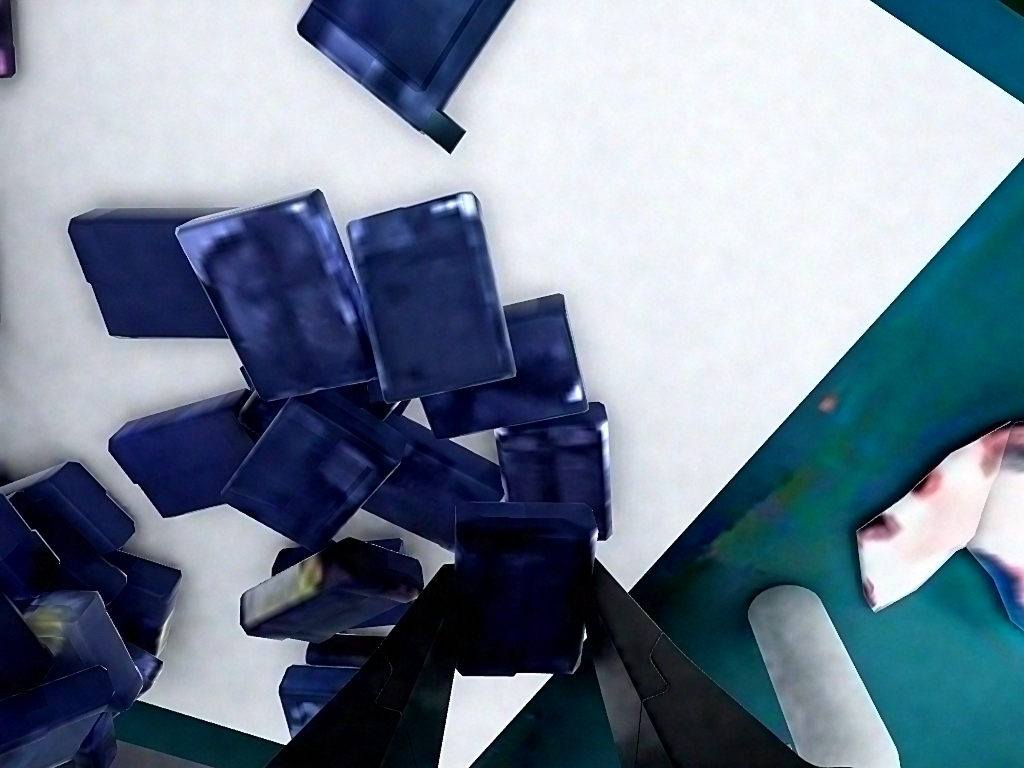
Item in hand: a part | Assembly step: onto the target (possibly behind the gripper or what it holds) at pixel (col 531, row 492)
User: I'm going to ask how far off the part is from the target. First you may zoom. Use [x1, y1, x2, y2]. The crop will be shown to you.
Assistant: [320, 350, 690, 720]
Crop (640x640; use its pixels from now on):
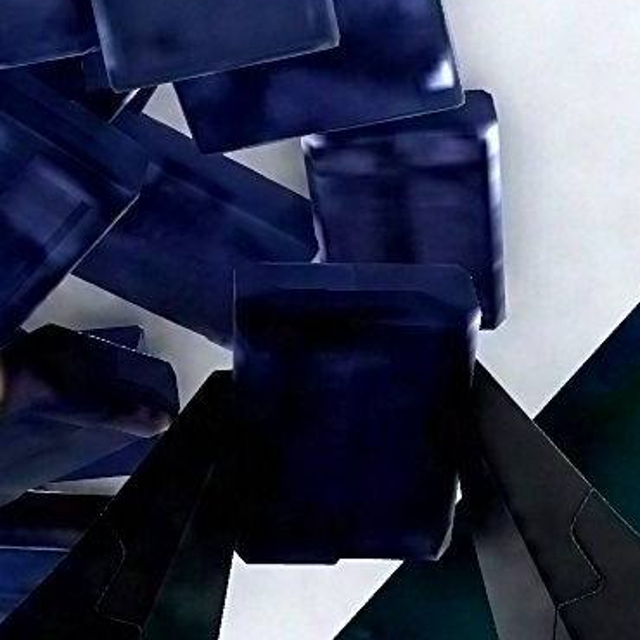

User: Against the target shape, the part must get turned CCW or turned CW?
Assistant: CCW
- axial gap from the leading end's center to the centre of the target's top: 30.2 mm

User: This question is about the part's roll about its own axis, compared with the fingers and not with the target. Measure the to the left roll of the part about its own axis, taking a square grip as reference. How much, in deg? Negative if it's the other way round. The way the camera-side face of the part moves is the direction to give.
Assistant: -6.2
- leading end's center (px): (341, 384)

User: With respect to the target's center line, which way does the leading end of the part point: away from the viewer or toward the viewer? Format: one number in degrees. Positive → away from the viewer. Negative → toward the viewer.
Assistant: +5.1
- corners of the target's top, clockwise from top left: (308, 143), (397, 137), (418, 339), (338, 343)

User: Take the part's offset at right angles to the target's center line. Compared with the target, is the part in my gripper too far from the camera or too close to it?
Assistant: It's too far from the camera.
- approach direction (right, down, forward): [0.04, -0.49, 0.87]
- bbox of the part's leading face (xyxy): [231, 257, 465, 496]

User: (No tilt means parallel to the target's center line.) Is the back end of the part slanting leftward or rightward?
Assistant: It slants rightward.
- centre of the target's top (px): (366, 247)
